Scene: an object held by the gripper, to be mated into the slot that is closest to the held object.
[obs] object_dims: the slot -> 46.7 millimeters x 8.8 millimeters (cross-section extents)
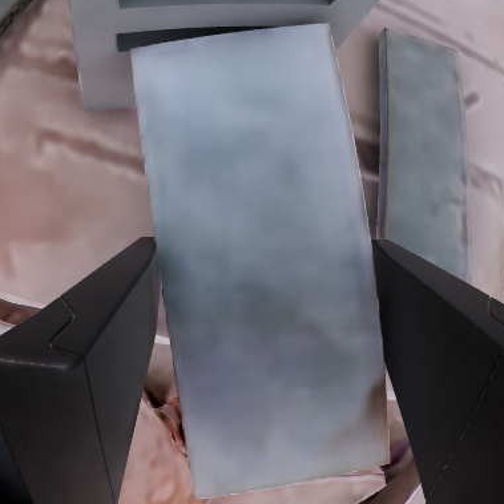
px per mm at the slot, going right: 4.4
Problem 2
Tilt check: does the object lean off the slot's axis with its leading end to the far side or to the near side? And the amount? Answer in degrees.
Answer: near side, 1.2 deg
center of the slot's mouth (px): (216, 36)
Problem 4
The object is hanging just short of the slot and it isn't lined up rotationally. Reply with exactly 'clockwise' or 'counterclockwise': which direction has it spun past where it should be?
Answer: counterclockwise
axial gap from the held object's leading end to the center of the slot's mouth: 0.001 m
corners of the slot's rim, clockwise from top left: (114, 33), (316, 26), (303, 43), (114, 52)
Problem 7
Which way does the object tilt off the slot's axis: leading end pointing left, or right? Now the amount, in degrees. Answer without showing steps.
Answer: right, 0.6 deg
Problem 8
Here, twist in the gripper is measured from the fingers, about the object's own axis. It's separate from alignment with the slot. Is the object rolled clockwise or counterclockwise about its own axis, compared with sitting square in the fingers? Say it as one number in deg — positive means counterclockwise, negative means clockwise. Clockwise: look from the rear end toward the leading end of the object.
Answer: 4.2
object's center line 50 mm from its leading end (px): (266, 254)
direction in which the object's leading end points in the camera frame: [-0.14, -0.99, 0.07]
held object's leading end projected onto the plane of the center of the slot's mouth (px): (229, 34)
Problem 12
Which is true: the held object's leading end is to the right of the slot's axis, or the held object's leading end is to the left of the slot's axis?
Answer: right
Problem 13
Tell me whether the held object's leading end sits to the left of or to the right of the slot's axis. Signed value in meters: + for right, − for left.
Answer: 0.003
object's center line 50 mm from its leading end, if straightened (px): (268, 254)
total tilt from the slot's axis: 1.3 deg
